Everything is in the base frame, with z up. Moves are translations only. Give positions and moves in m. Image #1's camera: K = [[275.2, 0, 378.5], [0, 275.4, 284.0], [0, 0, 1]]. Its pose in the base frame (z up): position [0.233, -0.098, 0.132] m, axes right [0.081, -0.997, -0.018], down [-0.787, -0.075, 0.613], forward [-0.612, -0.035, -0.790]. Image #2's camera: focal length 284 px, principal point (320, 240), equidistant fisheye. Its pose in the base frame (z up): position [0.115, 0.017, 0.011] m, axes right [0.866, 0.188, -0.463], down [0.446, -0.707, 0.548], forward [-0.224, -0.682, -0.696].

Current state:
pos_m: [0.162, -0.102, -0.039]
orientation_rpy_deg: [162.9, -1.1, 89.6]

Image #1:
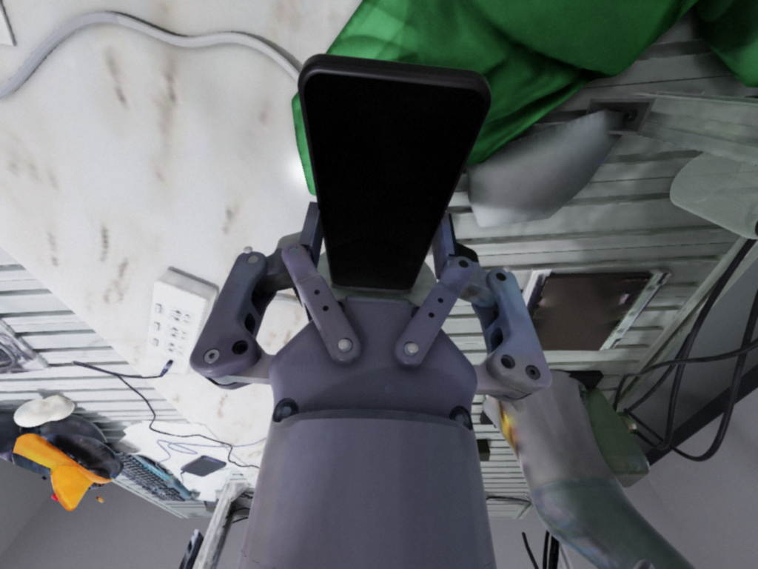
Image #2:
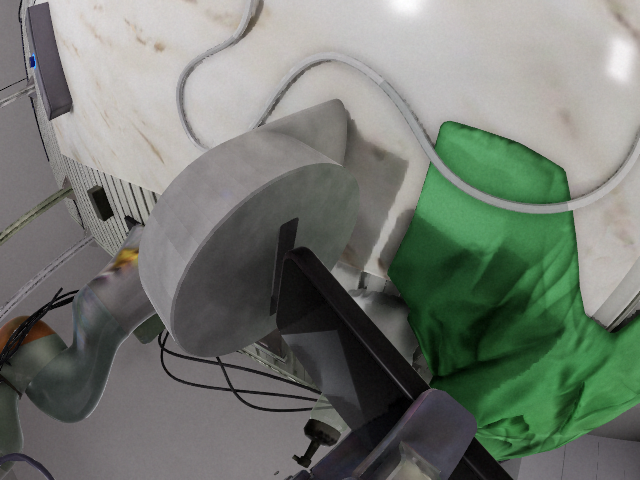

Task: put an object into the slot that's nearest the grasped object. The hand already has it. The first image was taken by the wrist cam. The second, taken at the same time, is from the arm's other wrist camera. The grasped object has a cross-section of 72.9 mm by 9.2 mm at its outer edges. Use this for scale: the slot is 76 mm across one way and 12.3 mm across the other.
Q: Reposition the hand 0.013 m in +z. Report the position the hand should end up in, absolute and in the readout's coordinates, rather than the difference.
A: [0.162, -0.102, -0.026]
